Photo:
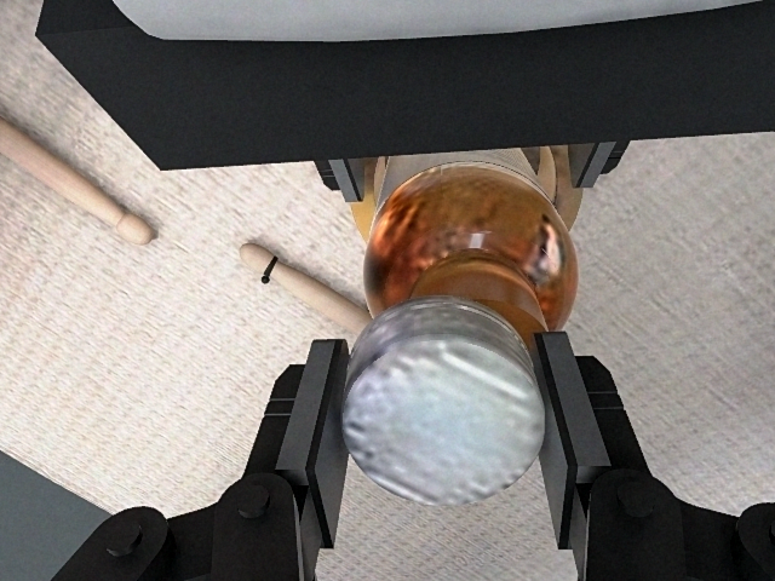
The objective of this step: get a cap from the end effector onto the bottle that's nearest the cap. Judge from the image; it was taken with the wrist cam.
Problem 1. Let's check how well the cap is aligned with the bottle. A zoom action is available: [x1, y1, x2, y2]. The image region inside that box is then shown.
[330, 170, 680, 520]
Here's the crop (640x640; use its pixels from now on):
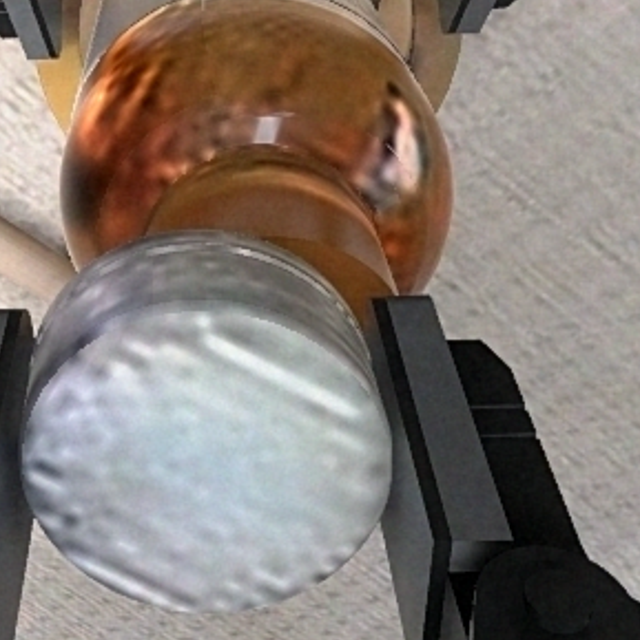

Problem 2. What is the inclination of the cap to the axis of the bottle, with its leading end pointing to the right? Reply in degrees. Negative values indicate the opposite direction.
-1

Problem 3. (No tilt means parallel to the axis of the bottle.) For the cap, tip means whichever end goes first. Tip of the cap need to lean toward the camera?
Yes

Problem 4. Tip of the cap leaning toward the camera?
No

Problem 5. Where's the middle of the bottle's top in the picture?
(272, 355)

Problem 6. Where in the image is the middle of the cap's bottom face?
(198, 381)

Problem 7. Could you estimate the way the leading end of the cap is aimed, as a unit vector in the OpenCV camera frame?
[0.08, -0.39, 0.92]

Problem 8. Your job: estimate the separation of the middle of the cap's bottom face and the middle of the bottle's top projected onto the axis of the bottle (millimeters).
5.8 mm

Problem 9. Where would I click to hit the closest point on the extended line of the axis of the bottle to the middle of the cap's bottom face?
(274, 383)

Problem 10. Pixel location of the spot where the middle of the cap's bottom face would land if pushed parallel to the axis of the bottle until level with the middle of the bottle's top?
(199, 354)
